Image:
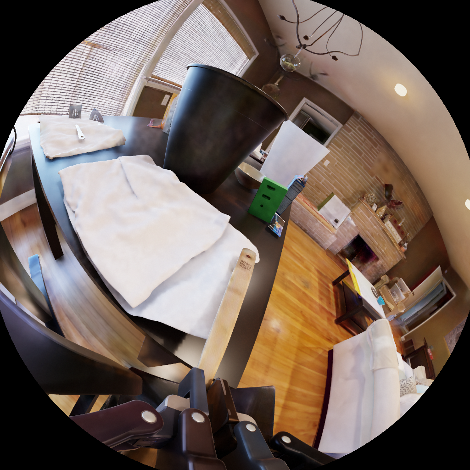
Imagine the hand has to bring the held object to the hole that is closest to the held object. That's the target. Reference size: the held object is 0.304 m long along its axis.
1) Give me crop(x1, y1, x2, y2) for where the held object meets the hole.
crop(160, 160, 310, 310)
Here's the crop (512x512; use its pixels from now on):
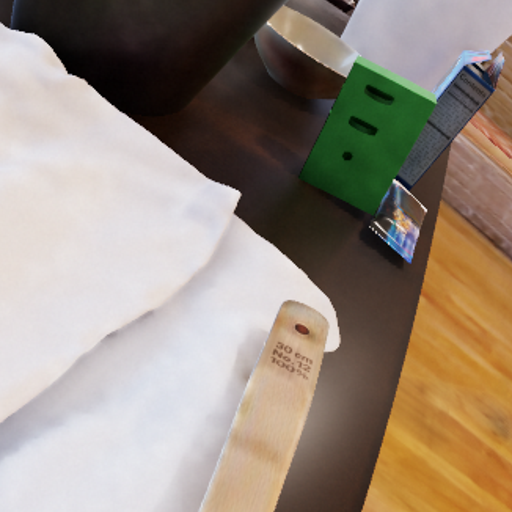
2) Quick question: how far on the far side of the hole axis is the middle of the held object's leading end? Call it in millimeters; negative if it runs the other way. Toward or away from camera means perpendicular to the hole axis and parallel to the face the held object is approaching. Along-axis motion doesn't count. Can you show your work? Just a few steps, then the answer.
Leading end at [305, 311], hole at [362, 126]
Gap along the axis ≈ 244.3 mm
Pushed straight in, it lands at [361, 132]
Its miss has a component of 6.3 px further from the camera
Scale that way ≈ 1.19 px/mm
Offset = 6.3 / 1.19 = 5.3 mm
So: 5.3
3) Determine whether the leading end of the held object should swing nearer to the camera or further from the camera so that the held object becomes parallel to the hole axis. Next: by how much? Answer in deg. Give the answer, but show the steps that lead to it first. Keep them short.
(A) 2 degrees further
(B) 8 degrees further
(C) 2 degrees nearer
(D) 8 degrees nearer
If it were straight, the held object would be seen about 37° from end-on
It's seen about 29° from end-on
Its tail end leans 37 - 29 = 8° nearer to the camera, so its leading end points further from the camera
So: D
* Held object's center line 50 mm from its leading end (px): [284, 378]
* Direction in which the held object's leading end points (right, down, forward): [0.22, -0.38, 0.90]
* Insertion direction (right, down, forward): [0.25, -0.49, 0.83]
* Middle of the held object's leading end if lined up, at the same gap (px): [308, 301]
